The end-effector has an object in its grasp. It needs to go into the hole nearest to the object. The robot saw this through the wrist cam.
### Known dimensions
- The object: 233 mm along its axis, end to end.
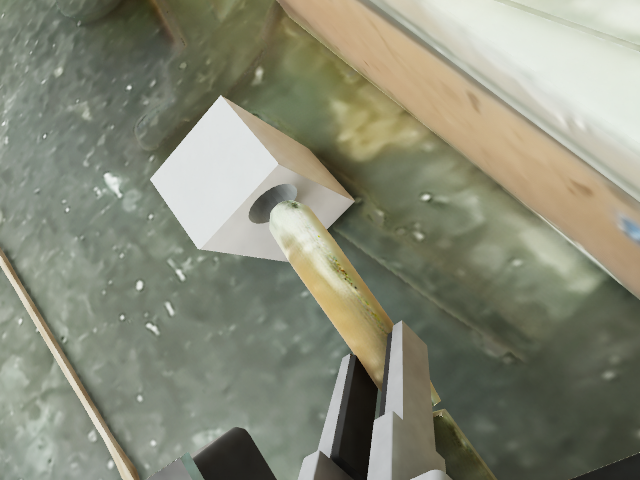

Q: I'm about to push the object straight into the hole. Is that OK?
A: Not yet. Tilt the object's tail end 3.7 degrees right, pivoting on its leading end. Move the object 1.9 mm left and 2.1 mm toward the camera. Then push it straight in.
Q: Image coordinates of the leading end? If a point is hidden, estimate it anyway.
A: (282, 208)
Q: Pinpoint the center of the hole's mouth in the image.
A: (273, 204)
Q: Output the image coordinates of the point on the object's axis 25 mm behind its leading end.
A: (315, 255)
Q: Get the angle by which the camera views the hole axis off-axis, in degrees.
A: 61.9 degrees
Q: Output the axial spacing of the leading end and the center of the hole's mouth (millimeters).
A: 3.2 mm
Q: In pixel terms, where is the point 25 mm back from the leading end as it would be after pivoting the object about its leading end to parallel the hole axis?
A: (318, 252)
